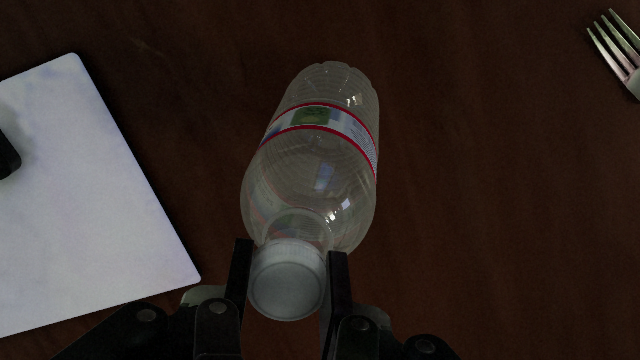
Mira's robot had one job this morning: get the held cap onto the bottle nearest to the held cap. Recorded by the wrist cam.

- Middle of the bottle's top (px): (293, 255)
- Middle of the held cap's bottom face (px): (287, 271)
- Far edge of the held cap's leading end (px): (279, 302)
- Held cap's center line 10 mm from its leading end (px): (286, 288)
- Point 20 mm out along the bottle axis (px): (285, 285)
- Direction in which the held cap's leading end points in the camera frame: [-0.03, -0.43, 0.90]
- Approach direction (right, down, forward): [0.10, -0.43, 0.90]
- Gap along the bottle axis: 1.68 cm
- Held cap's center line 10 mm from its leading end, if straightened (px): (283, 287)
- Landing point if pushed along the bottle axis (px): (293, 246)
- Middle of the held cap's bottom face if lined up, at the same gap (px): (287, 280)

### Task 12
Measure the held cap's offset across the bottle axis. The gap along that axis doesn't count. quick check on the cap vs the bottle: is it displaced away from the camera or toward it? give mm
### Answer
toward the camera, 4.1 mm

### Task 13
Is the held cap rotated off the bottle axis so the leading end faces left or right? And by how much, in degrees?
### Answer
Left, 7°

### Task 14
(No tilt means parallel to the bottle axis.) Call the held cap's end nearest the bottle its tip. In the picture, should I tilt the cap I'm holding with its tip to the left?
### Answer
No
